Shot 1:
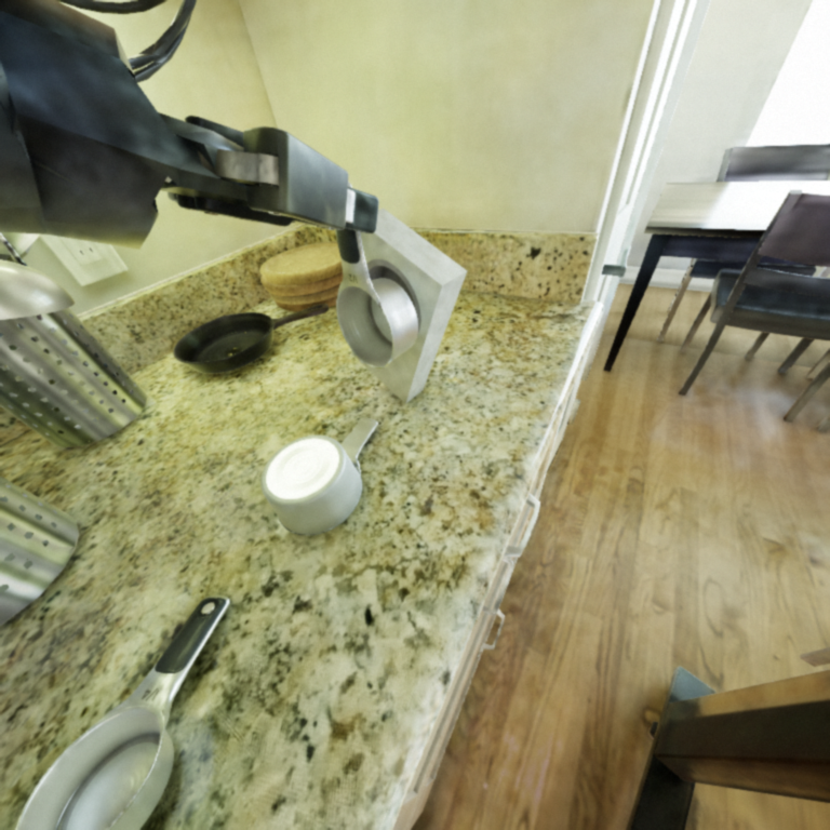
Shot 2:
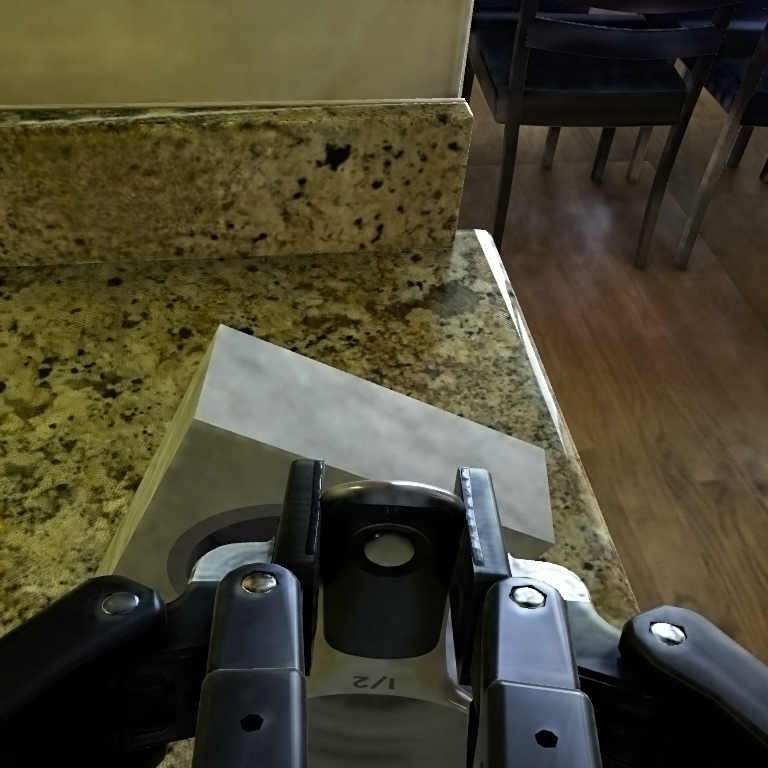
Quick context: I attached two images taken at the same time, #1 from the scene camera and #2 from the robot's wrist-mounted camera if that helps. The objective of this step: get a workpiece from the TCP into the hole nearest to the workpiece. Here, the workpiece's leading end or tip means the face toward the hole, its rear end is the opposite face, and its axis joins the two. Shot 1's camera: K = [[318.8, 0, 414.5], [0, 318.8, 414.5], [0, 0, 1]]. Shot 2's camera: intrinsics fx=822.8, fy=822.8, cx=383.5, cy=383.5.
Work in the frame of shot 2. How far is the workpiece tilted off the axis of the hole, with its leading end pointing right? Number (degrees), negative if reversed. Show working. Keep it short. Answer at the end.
Leading end at [375, 642]
30 mm back along its center line: [371, 747]
If it were straight, that would be at [369, 751]
The difference has a component of 1.1 px right
At about 3.92 px/mm, that's 1.1 / 3.92 = 0.3 mm
Its rear end leans asin(0.3 / 30) = 1° that way, so its leading end points left
=> -1

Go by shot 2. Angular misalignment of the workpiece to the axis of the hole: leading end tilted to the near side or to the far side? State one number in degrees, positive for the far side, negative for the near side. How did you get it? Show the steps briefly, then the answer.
If it were straight, the workpiece would be seen about 64° from end-on
It's seen about 58° from end-on
Its rear end leans 64 - 58 = 6° to the near side, so its leading end points to the far side
=> 6
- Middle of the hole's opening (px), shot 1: [389, 303]
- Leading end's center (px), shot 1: [392, 315]
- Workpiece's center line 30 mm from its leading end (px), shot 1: [367, 327]
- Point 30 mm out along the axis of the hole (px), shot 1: [366, 316]
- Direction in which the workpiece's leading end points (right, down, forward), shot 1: [0.68, -0.50, 0.54]
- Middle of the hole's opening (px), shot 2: [306, 585]
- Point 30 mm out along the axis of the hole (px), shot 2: [294, 684]
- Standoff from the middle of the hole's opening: 16.6 mm
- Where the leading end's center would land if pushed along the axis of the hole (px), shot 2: [378, 589]
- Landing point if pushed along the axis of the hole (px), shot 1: [405, 308]
